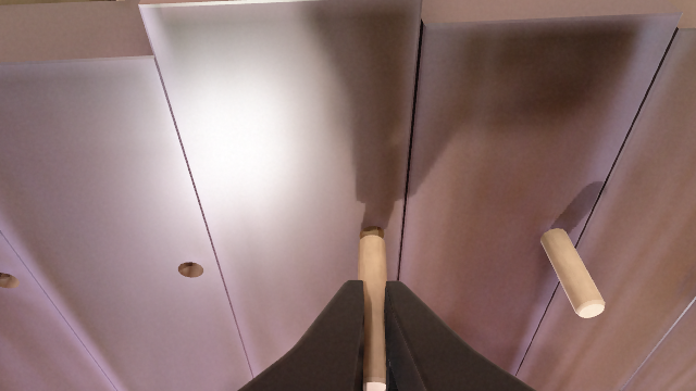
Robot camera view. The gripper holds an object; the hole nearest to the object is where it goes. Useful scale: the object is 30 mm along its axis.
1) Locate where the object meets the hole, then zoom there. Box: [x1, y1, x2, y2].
[260, 180, 440, 360]
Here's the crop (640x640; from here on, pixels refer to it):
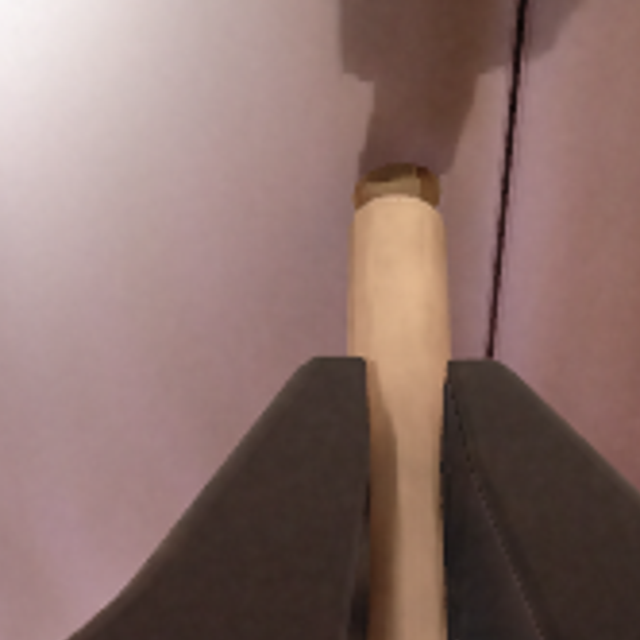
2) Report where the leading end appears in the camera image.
(396, 218)
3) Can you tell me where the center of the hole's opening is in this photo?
(397, 194)
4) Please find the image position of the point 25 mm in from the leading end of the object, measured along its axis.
(402, 636)
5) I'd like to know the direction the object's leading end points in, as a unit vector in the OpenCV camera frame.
[0.02, -0.75, 0.66]
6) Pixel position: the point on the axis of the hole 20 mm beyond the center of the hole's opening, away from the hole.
(440, 485)
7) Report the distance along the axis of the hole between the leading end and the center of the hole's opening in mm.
2.4 mm
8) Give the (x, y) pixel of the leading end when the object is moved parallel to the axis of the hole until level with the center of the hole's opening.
(392, 188)
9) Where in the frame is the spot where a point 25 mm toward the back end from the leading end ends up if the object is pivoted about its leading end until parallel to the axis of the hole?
(455, 612)
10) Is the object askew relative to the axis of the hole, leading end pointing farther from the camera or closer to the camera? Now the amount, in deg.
closer, 5°
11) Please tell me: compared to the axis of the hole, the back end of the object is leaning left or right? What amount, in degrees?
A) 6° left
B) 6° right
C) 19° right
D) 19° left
A
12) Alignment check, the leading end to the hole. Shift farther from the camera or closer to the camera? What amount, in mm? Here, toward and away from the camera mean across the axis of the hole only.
farther, 0.6 mm
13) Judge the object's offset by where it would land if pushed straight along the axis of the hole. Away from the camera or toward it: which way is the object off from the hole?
toward
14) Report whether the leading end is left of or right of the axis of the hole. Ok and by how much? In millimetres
left, 0.2 mm
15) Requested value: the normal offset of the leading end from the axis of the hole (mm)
0.7 mm
